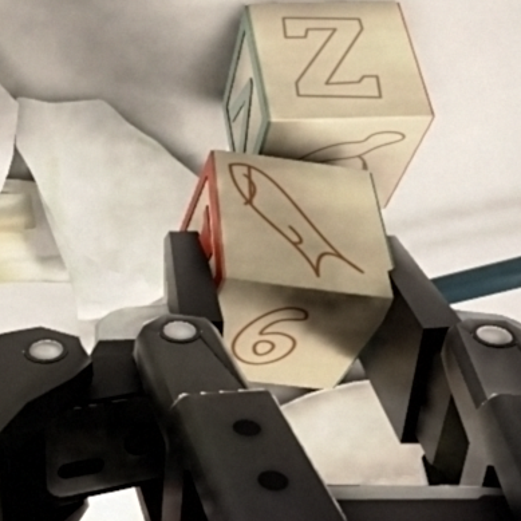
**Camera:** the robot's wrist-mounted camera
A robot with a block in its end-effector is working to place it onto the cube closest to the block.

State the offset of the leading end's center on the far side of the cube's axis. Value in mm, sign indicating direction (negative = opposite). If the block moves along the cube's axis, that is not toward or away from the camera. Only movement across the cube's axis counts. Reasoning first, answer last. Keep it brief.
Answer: Leading end at [265, 212], cube at [331, 169]
Gap along the axis ≈ 5.9 mm
Pushed straight on, it lands at [261, 188]
Its miss has a component of 2.5 px to the far side
Scale that way ≈ 2.92 px/mm
Offset = 2.5 / 2.92 = 0.9 mm
So: 0.9
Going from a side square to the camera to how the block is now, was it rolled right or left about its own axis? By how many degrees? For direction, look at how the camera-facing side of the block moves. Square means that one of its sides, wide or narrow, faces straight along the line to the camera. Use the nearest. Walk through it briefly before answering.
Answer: Across its leading end, its midline runs from [189, 202] to [340, 222]
Square to the camera, that would run from [187, 224] to [346, 200]
So it's rolled about 24° right
So: Right, 24°
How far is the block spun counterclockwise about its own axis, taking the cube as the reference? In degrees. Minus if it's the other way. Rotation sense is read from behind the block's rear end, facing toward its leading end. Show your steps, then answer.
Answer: Across its leading end, its midline runs from [189, 202] to [340, 222]
Matched to the cube, that would run from [187, 210] to [344, 215]
So it's rolled about 8° clockwise
So: -8
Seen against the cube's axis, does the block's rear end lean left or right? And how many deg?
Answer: Left, 1°
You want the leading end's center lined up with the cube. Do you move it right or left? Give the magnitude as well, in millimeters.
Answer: Right, 13.7 mm
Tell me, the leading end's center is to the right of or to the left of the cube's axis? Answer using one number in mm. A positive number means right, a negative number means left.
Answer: -13.7
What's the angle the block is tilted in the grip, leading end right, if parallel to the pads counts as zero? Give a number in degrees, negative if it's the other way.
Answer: 0
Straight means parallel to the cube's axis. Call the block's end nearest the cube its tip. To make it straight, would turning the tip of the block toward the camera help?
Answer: Yes
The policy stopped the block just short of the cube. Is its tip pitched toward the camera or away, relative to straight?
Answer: Its tip is pitched away from the camera.
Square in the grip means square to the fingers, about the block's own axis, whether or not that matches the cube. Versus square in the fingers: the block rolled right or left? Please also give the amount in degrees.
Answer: Right, 10°
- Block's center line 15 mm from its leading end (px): [274, 273]
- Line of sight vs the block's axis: 49°
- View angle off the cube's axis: 55°
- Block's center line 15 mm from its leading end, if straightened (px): [277, 279]
